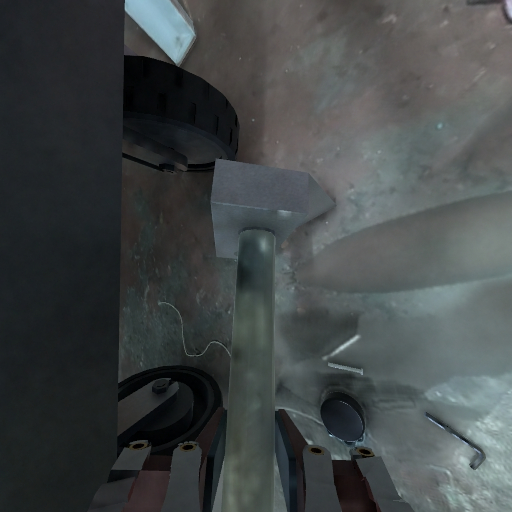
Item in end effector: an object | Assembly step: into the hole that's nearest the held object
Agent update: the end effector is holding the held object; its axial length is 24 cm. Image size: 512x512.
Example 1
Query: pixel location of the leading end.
(257, 235)
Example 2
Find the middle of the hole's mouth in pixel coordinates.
(257, 234)
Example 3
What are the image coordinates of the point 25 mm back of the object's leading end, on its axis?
(255, 267)
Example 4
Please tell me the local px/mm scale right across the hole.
1.3
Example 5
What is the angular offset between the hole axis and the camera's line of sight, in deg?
69.1 deg
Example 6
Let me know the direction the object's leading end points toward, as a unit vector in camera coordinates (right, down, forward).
[0.06, -0.96, 0.26]
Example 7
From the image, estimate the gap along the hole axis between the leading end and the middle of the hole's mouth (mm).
3.5 mm
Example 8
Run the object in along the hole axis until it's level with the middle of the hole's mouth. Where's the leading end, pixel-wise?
(257, 231)
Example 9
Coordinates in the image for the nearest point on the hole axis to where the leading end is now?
(257, 238)
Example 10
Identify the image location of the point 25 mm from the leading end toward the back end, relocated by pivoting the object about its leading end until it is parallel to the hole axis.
(255, 267)
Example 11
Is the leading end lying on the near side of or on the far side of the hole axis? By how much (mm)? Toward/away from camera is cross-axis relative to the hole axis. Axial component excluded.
Hard to tell from this view: probably between 12.0 mm to the near side and 2.0 mm to the near side. I'd look again from closer, or from another side.
